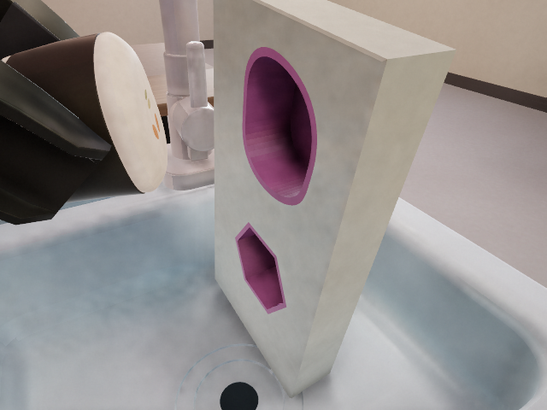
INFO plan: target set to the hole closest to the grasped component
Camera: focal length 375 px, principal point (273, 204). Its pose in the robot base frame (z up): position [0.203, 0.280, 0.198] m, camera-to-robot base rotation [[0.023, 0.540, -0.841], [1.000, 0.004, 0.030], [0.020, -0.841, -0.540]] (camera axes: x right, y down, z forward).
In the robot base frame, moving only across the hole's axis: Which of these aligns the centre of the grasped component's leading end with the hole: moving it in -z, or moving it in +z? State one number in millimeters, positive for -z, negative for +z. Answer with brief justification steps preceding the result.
Move down in the image ≈ 11.2 mm, along [0.32, 0.20, -0.93]
Move away from the camera ≈ 3.6 mm, along [-0.79, -0.48, -0.38]
z: 11.2 × -0.93 + 3.6 × -0.38 = -11.8 mm
Answer: +11.8
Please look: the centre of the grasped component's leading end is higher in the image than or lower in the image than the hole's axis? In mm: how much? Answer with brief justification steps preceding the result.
Leading end at (153, 113), hole at (273, 130)
Gap along the axis ≈ 37.3 mm
Pushed straight in, it lands at (272, 93)
Its miss has a component of 36.3 px up in the image
Scale that way ≈ 3.25 px/mm
Offset = 36.3 / 3.25 = 11.2 mm
Answer: higher, 11.2 mm
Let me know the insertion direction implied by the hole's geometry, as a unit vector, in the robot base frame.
[-0.52, 0.85, 0.00]
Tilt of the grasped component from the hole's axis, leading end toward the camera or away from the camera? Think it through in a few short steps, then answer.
If it were straight, the grasped component would be seen about 76° from end-on
It's seen about 100° from end-on
Its back end leans 100 - 76 = 24° away from the camera, so its leading end points toward the camera
Answer: toward
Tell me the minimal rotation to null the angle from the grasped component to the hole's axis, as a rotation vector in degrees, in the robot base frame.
[-7, -5, 23]
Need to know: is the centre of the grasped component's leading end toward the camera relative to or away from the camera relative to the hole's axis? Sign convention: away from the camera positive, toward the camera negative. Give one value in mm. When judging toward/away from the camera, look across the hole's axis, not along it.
-3.6
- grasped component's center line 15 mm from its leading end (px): (95, 123)
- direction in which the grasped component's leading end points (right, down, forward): [0.98, -0.20, 0.07]
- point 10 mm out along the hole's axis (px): (246, 136)
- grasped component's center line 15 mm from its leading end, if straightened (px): (92, 123)
